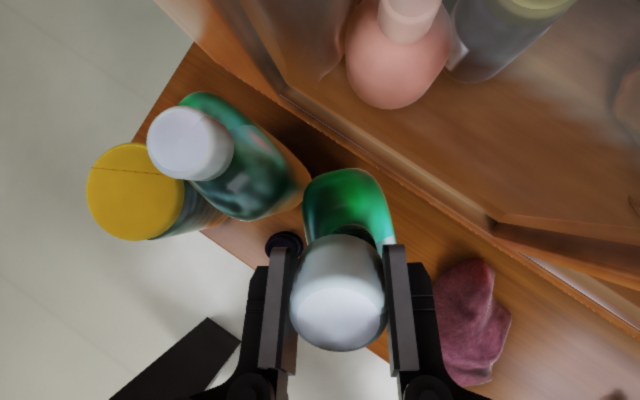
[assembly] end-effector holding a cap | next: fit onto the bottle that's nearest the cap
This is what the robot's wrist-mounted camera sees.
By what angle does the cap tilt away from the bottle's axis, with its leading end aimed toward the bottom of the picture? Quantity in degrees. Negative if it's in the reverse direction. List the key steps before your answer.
Leading end at (340, 270)
20 mm back along its center line: (338, 311)
If it were straight, that would be at (338, 284)
The difference has a component of 28.9 px toward the bottom of the picture
At about 3.26 px/mm, that's 28.9 / 3.26 = 8.9 mm
Its rear end leans asin(8.9 / 20) = 26° that way, so its leading end points toward the top of the picture
Answer: -26
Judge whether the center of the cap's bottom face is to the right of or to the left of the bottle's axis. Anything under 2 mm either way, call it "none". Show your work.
Leading end at (340, 270), bottle at (350, 256)
Gap along the axis ≈ 17.4 mm
Pushed straight on, it lands at (341, 262)
Its miss has a component of 9.3 px to the left
Scale that way ≈ 2.47 px/mm
Offset = 9.3 / 2.47 = 3.8 mm
Answer: left
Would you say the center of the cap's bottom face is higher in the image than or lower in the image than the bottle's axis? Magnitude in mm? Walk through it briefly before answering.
Leading end at (340, 270), bottle at (350, 256)
Gap along the axis ≈ 17.4 mm
Pushed straight on, it lands at (341, 262)
Its miss has a component of 5.8 px toward the bottom of the picture
Scale that way ≈ 2.46 px/mm
Offset = 5.8 / 2.46 = 2.4 mm
Answer: lower, 2.4 mm
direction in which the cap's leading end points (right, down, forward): [0.08, -0.45, 0.89]
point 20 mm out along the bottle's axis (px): (350, 265)
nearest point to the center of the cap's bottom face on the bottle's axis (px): (350, 264)
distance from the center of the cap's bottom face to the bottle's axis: 4.4 mm
